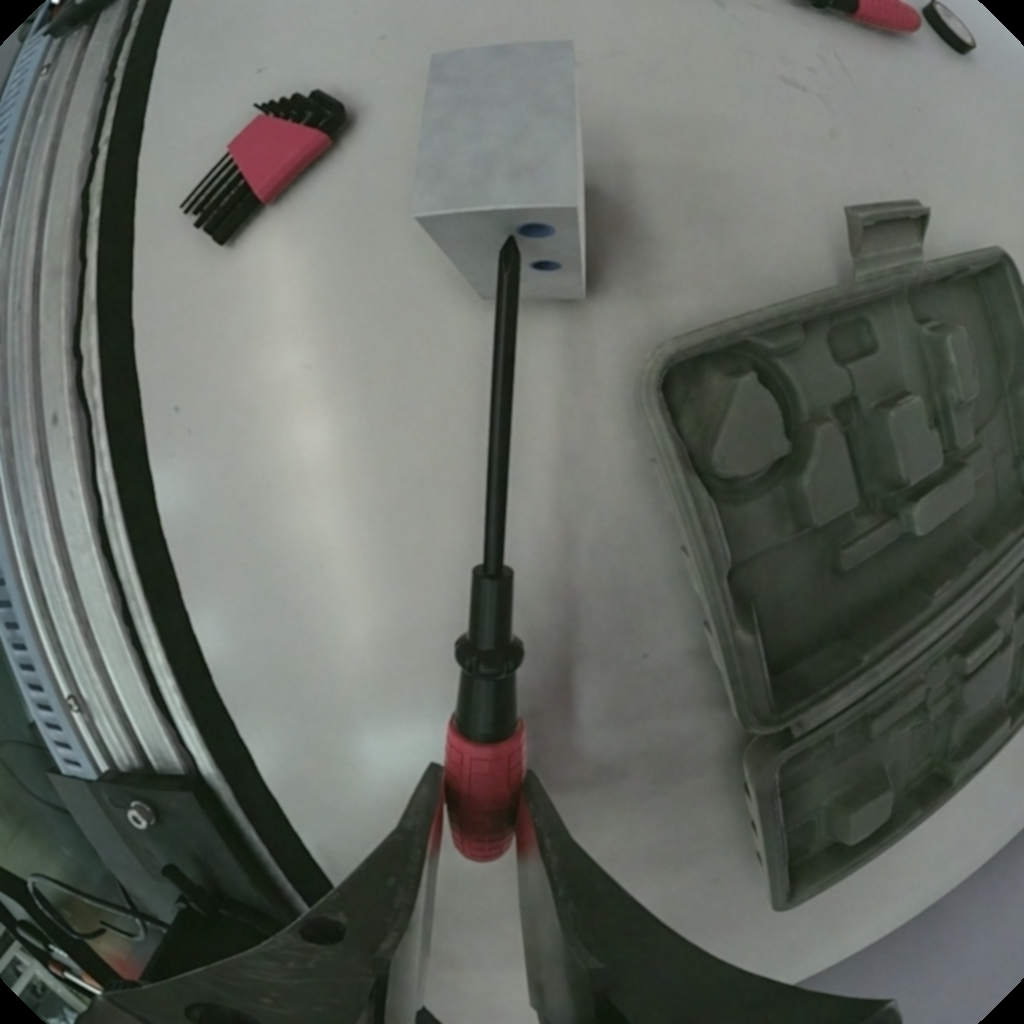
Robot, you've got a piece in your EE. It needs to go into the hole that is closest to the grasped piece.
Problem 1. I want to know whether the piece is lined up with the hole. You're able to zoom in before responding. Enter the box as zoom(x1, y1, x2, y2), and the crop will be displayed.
zoom(400, 220, 560, 380)
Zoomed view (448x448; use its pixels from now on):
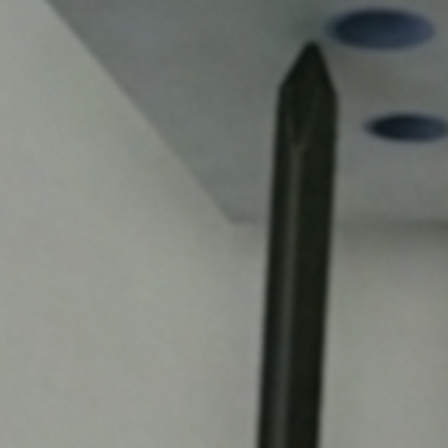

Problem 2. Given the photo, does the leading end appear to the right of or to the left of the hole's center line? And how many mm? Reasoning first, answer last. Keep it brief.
Leading end at (311, 42), hole at (379, 29)
Gap along the axis ≈ 0.2 mm
Pushed straight in, it lands at (311, 40)
Its miss has a component of 67.4 px to the left
Scale that way ≈ 15.14 px/mm
Offset = 67.4 / 15.14 = 4.5 mm
=> left, 4.5 mm

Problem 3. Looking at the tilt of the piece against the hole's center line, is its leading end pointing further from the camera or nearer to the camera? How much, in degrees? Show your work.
If it were straight, the piece would be seen about 65° from end-on
It's seen about 74° from end-on
Its rear end leans 74 - 65 = 9° further from the camera, so its leading end points nearer to the camera
=> nearer, 9 degrees

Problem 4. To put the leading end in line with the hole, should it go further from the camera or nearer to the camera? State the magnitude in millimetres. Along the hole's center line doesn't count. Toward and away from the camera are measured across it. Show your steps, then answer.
Leading end at (311, 42), hole at (379, 29)
Gap along the axis ≈ 0.2 mm
Pushed straight in, it lands at (311, 40)
Its miss has a component of 12.5 px further from the camera
Scale that way ≈ 6.03 px/mm
Offset = 12.5 / 6.03 = 2.1 mm
=> nearer, 2.1 mm

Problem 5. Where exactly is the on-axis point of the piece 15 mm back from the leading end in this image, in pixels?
(299, 253)

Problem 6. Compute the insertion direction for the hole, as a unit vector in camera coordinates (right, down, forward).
[0.03, -0.99, -0.15]
